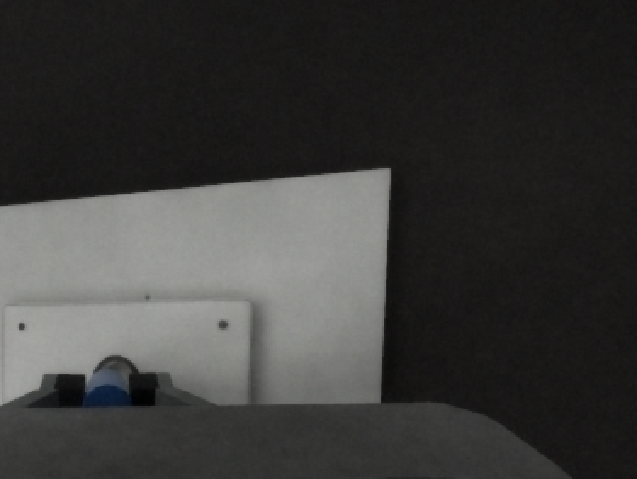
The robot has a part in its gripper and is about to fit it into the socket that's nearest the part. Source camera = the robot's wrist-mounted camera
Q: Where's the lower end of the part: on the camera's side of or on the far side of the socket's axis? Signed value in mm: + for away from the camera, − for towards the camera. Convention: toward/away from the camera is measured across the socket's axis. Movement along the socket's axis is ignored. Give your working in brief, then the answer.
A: Leading end at [107, 388], socket at [115, 381]
Gap along the axis ≈ 9.7 mm
Pushed straight in, it lands at [115, 387]
Its miss has a component of 1.0 px away from the camera
Scale that way ≈ 2.2 px/mm
Offset = 1.0 / 2.2 = 0.5 mm
Answer: 0.5
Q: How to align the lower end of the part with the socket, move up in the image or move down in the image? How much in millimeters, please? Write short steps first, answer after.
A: Leading end at [107, 388], socket at [115, 381]
Gap along the axis ≈ 9.7 mm
Pushed straight in, it lands at [115, 387]
Its miss has a component of 5.7 px down in the image
Scale that way ≈ 2.35 px/mm
Offset = 5.7 / 2.35 = 2.4 mm
Answer: Up, 2.4 mm
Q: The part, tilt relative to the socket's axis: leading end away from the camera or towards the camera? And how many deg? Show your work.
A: Leading end at [107, 388]
30 mm back along its center line: [107, 400]
If it were straight, that would be at [75, 392]
The difference has a component of 27.5 px towards the camera
At about 2.62 px/mm, that's 27.5 / 2.62 = 10.5 mm
Its rear end leans asin(10.5 / 30) = 20° that way, so its leading end points away from the camera
Answer: Away, 20 deg
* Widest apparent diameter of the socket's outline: 40 px
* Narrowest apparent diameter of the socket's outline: 37 px
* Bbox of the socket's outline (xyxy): [97, 361, 134, 401]
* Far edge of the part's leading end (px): [87, 391]
